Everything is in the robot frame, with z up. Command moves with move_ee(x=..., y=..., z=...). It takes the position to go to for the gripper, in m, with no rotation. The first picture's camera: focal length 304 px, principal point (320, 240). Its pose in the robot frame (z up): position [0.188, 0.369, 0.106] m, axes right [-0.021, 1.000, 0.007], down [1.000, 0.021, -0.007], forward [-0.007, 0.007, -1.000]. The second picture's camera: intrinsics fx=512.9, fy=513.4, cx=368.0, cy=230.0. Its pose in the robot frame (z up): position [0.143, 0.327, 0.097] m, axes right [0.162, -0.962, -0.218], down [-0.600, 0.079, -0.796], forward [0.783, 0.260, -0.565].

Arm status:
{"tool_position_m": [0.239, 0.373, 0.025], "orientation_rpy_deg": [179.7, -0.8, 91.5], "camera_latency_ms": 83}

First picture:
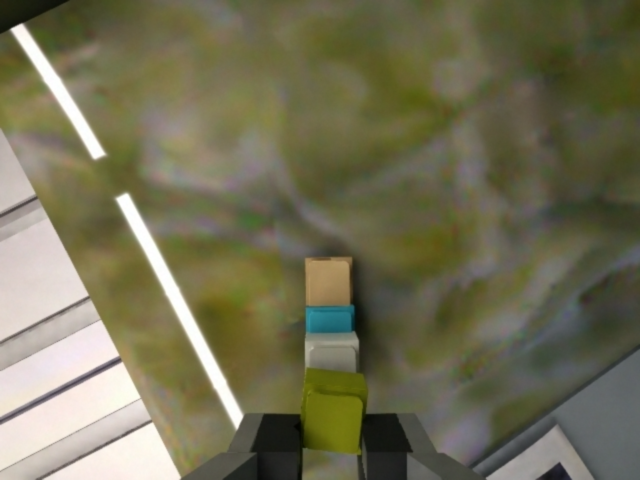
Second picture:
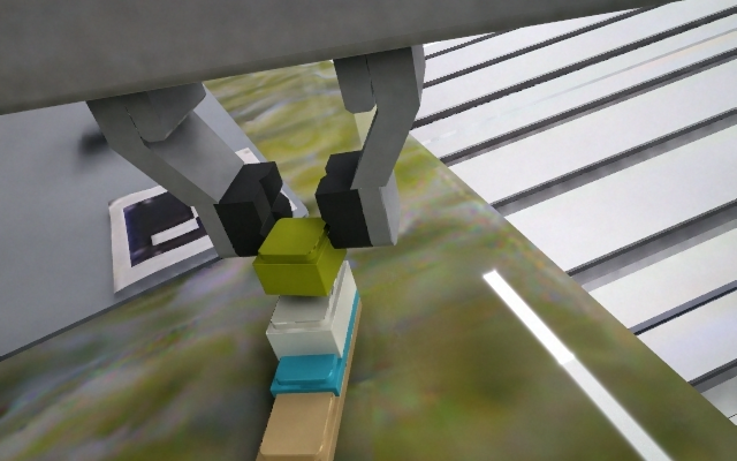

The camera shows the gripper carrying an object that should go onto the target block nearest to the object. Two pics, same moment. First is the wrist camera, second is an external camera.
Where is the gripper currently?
[0.239, 0.373, 0.025]
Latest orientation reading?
[179.7, -0.8, 91.5]
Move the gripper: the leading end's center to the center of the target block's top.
move_ee(x=0.237, y=0.374, z=0.022)
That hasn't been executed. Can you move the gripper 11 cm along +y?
move_ee(x=0.239, y=0.483, z=0.025)
